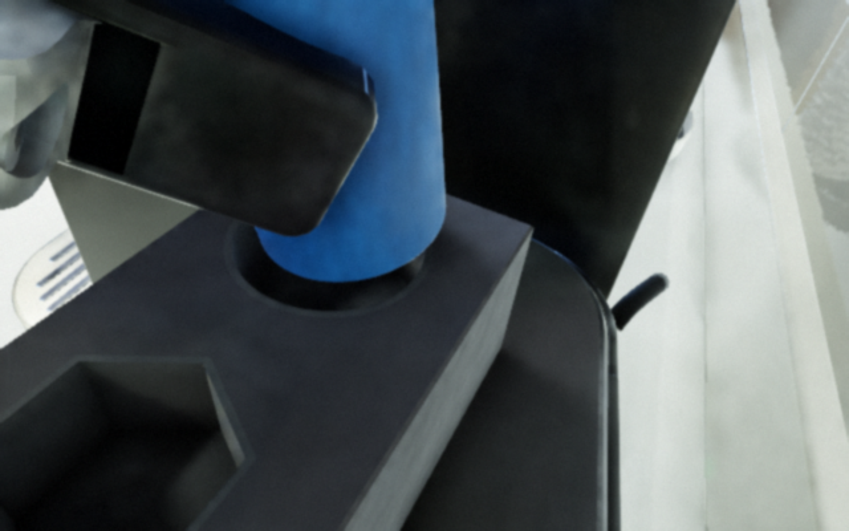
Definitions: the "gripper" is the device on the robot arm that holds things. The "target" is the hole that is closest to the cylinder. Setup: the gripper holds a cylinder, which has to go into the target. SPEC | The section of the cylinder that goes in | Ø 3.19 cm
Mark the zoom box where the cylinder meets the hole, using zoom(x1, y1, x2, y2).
zoom(0, 0, 520, 520)
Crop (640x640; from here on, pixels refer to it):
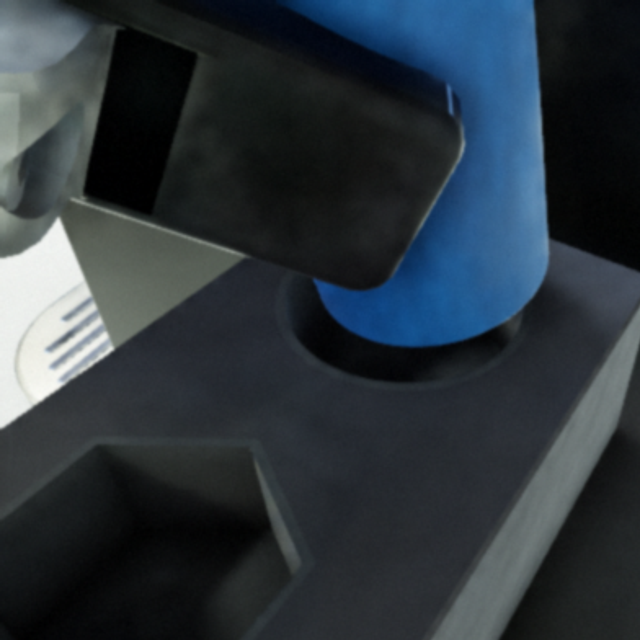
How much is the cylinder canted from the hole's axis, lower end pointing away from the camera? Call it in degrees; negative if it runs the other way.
3
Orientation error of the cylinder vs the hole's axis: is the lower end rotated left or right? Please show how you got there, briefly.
Lower end at x=434, y=264
30 mm back along its center line: x=382, y=51
If it were straight, that would be at x=435, y=43
The difference has a component of 52.8 px left
At about 9.49 px/mm, that's 52.8 / 9.49 = 5.6 mm
Its rear end leans asin(5.6 / 30) = 11° that way, so its lower end points right
So: Right
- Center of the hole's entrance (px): x=407, y=296
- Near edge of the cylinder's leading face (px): x=438, y=349
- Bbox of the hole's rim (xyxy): [285, 229, 523, 382]
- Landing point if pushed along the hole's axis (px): x=434, y=299
